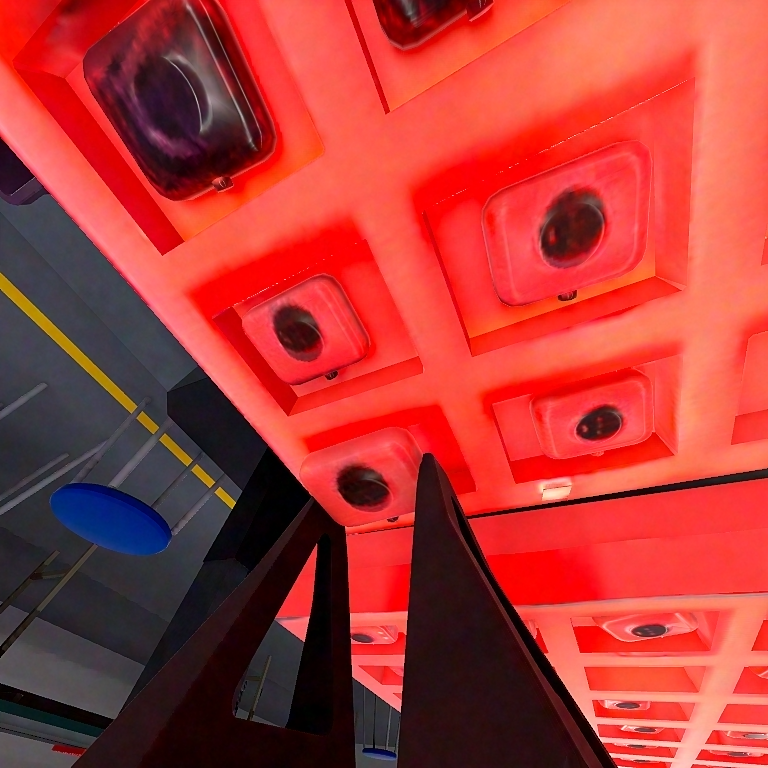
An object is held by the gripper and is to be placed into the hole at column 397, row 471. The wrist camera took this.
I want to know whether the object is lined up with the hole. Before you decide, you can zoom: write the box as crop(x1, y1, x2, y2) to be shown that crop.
crop(200, 250, 570, 620)
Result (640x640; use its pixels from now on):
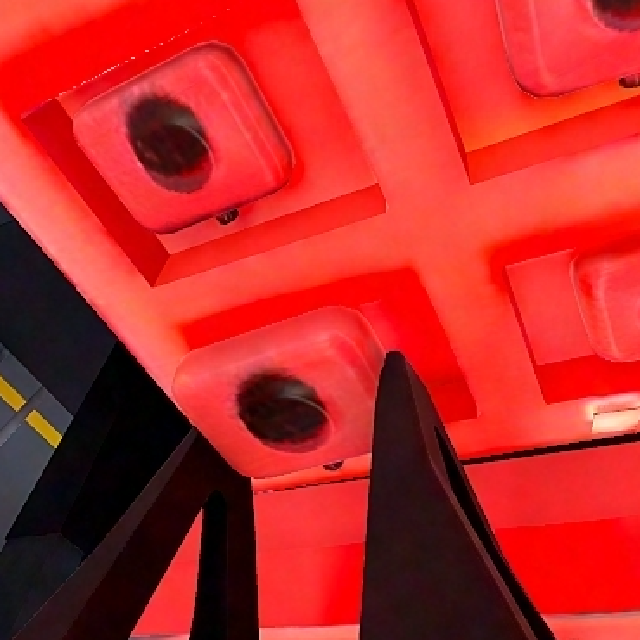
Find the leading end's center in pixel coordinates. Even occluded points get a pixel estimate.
(296, 383)
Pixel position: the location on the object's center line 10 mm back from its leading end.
(291, 424)
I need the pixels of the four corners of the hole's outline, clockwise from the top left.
(197, 347), (425, 286), (482, 416), (280, 453)
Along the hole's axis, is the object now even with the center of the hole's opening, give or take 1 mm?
no
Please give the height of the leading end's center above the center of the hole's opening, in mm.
22.6 mm
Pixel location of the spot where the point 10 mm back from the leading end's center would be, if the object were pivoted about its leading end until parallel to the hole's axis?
(288, 425)
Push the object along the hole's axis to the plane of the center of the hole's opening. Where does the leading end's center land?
(309, 309)
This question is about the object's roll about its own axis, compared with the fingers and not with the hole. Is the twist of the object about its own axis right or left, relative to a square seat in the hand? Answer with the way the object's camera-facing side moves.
right
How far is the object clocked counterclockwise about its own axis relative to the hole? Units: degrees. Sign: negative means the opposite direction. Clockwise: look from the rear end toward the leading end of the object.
1.3
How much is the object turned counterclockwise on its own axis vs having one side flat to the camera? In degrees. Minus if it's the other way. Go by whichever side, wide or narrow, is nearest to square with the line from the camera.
31.9
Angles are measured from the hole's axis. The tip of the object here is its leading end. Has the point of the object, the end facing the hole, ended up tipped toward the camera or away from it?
Away from it
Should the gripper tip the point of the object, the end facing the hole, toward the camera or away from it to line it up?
Toward the camera
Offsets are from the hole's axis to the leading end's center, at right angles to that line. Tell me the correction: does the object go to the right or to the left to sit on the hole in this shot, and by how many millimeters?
To the right, 10.5 millimeters
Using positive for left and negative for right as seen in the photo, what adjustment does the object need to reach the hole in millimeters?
-10.5 mm
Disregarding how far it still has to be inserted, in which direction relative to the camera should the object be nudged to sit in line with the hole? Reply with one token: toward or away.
away
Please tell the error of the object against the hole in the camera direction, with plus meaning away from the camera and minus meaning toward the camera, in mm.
-24.5 mm
